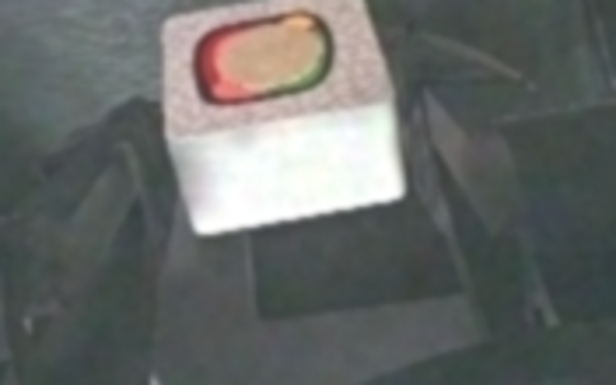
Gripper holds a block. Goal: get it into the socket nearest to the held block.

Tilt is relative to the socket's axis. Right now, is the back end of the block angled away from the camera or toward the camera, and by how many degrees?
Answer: Away from the camera, 14 degrees
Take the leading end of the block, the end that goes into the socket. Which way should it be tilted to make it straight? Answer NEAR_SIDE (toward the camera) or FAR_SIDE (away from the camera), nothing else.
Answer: FAR_SIDE
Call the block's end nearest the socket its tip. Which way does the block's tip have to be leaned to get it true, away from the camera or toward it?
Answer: Away
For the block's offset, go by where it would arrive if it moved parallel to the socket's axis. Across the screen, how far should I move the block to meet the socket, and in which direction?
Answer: 9.8 mm to the right
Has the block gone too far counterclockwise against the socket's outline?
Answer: Yes
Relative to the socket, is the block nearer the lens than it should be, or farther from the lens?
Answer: Farther
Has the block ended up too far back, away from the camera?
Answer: Yes
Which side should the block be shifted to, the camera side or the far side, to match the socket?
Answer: The camera side, 5.1 mm.
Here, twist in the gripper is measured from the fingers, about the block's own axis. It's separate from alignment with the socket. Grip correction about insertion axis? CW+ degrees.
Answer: +3°
